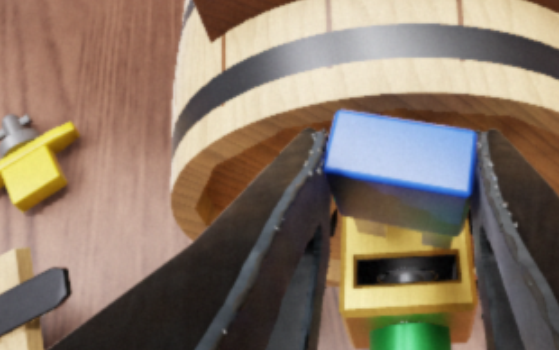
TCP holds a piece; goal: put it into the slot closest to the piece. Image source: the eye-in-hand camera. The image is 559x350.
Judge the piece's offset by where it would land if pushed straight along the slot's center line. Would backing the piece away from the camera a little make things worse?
Yes
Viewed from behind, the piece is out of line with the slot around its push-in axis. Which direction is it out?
Clockwise
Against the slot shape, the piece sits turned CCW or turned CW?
CW
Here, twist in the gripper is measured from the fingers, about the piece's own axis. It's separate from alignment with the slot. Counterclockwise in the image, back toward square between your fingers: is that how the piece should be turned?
Yes
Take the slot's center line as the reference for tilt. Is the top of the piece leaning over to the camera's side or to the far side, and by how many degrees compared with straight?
To the camera's side, 7.5 degrees.
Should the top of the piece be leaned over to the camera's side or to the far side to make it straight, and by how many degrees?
To the far side, 7.5 degrees.
